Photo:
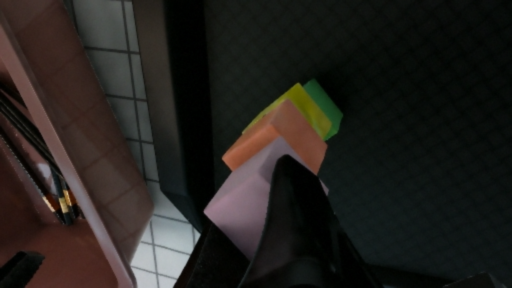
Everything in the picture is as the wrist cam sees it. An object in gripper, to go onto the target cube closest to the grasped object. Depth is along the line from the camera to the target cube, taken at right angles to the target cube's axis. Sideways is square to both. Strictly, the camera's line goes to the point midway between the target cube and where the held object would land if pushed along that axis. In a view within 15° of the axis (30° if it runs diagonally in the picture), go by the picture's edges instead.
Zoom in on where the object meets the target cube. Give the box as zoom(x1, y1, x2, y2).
zoom(170, 68, 390, 288)
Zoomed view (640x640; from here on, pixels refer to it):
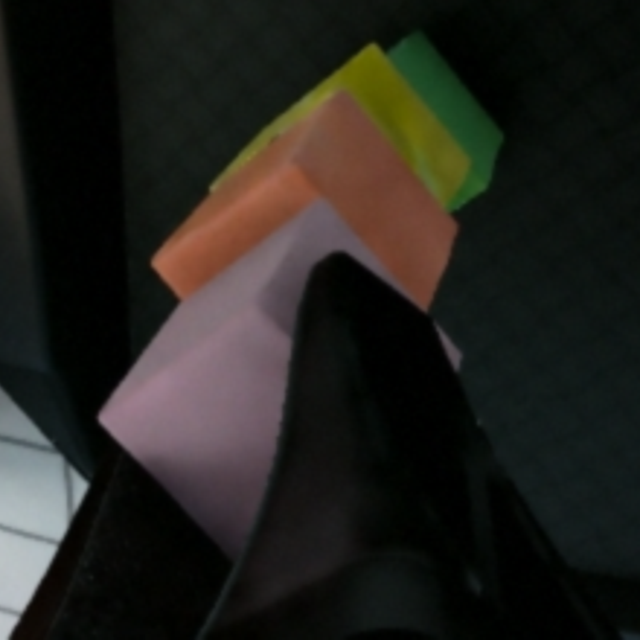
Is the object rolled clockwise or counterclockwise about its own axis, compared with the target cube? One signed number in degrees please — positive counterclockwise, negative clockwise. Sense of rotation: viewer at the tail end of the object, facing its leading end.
1.0
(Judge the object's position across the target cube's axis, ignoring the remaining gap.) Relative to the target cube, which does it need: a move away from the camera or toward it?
toward
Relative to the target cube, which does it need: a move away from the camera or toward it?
toward
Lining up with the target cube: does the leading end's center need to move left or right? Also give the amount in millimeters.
7.8 mm left
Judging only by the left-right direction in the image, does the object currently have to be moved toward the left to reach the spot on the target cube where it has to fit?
Yes
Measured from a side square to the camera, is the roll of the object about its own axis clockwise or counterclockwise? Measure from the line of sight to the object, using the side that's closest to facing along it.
Clockwise
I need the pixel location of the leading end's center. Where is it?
[316, 327]
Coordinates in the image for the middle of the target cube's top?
[282, 291]
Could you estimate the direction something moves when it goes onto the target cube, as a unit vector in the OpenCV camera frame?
[0.32, -0.41, 0.86]
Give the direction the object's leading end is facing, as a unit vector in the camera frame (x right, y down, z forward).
[0.30, -0.42, 0.86]
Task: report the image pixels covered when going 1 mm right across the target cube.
6.1
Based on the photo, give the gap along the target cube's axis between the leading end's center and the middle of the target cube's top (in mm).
2.6
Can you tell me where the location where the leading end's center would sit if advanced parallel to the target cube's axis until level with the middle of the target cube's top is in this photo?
[320, 320]
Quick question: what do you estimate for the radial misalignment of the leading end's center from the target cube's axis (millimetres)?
7.8
